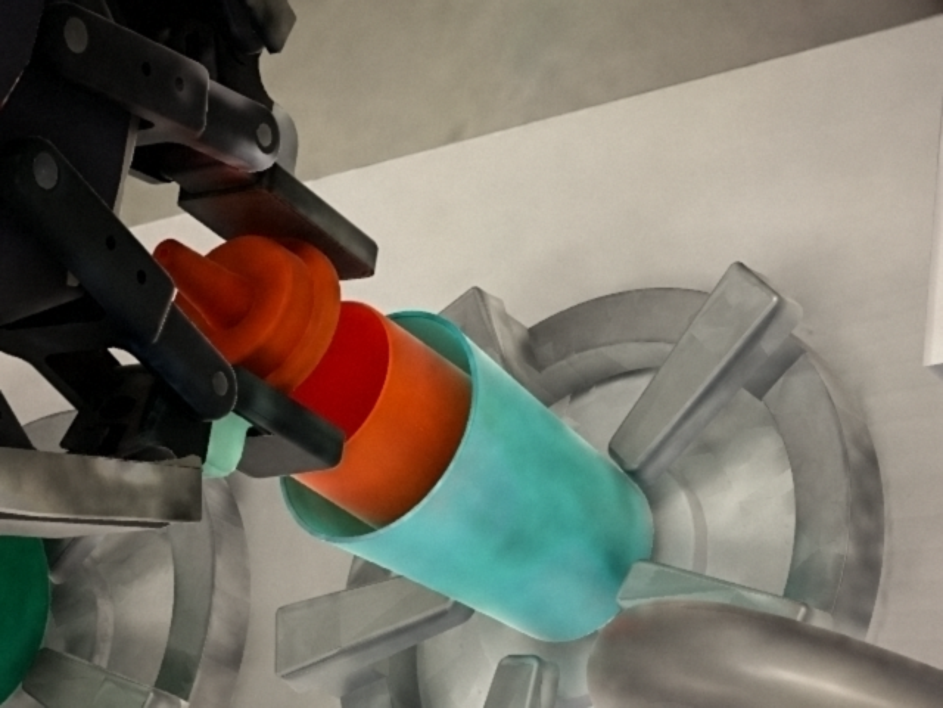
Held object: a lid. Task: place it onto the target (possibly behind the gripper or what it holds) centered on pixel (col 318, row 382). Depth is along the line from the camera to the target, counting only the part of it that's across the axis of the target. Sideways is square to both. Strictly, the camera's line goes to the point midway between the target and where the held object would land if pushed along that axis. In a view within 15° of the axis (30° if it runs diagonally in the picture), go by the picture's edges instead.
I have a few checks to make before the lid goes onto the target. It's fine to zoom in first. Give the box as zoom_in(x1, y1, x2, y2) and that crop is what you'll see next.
zoom_in(0, 80, 460, 540)
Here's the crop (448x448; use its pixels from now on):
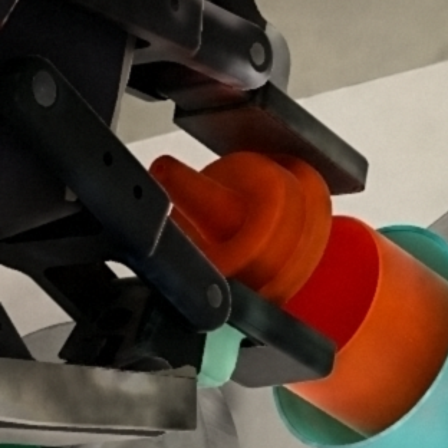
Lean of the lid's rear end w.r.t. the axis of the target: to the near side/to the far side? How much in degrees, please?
3.4° to the near side
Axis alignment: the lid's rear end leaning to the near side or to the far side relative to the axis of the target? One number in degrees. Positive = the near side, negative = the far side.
3.4
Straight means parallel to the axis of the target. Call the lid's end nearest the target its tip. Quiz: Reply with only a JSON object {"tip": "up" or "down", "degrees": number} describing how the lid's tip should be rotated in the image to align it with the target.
{"tip": "up", "degrees": 3.5}
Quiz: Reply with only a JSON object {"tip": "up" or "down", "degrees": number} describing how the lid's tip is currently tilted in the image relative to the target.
{"tip": "down", "degrees": 3.5}
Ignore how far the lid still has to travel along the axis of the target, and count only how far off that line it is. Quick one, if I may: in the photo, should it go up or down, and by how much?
Down, 3.0 mm
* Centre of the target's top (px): (310, 295)
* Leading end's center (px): (255, 242)
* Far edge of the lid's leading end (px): (203, 208)
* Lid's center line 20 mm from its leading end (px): (192, 193)
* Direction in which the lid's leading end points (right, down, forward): [0.53, 0.44, 0.72]
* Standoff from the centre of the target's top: 17.7 mm
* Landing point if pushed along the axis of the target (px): (315, 280)
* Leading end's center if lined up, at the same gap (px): (250, 257)
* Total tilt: 4.9°
